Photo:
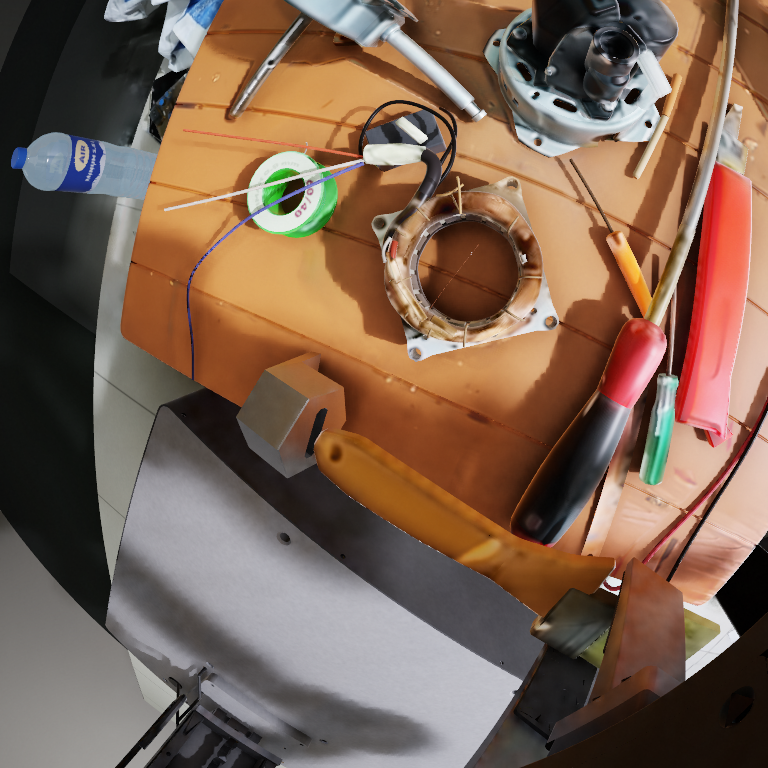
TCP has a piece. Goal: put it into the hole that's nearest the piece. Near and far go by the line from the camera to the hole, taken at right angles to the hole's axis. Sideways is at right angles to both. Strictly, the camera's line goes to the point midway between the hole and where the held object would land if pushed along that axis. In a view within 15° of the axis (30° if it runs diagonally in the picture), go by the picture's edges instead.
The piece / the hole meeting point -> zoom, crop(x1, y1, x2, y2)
crop(190, 270, 480, 560)
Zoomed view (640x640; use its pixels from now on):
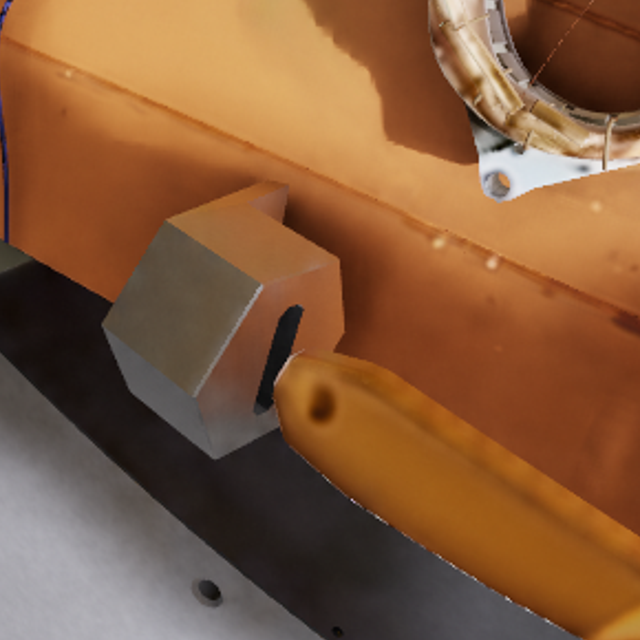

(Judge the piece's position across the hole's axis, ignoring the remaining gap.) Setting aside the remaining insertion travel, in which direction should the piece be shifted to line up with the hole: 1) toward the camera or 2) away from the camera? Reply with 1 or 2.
2

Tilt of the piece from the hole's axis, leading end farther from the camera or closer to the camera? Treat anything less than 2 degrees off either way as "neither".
neither

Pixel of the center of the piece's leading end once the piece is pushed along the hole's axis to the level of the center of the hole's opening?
x=247, y=351

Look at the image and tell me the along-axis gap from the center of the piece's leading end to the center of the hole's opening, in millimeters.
9

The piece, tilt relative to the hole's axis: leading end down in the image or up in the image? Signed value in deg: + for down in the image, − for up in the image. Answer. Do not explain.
-1

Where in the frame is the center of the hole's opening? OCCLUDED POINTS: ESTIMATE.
x=277, y=361

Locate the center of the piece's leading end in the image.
x=280, y=374

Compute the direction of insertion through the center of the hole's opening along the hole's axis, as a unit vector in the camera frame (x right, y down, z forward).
[-0.81, -0.46, 0.37]

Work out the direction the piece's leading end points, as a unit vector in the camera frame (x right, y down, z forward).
[-0.80, -0.47, 0.37]

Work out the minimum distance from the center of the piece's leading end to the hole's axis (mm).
13
